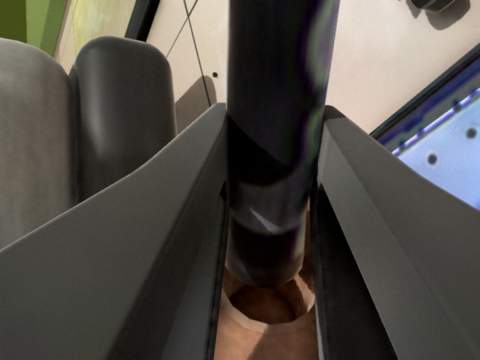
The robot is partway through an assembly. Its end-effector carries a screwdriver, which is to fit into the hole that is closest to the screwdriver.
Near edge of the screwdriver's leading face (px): [254, 290]
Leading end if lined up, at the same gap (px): [272, 269]

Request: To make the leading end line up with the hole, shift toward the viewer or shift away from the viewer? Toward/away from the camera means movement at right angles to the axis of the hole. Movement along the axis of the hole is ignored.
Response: Toward
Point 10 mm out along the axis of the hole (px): [276, 253]

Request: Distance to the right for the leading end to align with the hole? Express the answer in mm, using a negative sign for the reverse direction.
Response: 3

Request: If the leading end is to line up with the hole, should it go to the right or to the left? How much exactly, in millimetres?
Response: Right, 3 mm
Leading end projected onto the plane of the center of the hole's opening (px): [261, 262]
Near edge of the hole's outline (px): [260, 322]
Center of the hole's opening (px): [271, 273]

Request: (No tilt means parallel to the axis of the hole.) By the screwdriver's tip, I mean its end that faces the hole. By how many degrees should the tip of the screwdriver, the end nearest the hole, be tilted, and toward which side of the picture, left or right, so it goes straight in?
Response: 5° to the left
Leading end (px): [262, 257]

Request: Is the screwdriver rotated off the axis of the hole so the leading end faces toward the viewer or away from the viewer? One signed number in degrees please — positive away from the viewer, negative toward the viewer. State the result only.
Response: -9

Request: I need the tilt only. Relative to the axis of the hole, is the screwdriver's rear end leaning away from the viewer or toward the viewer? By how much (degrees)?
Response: Away, 9 degrees
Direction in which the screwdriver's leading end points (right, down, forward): [-0.01, 0.74, 0.67]
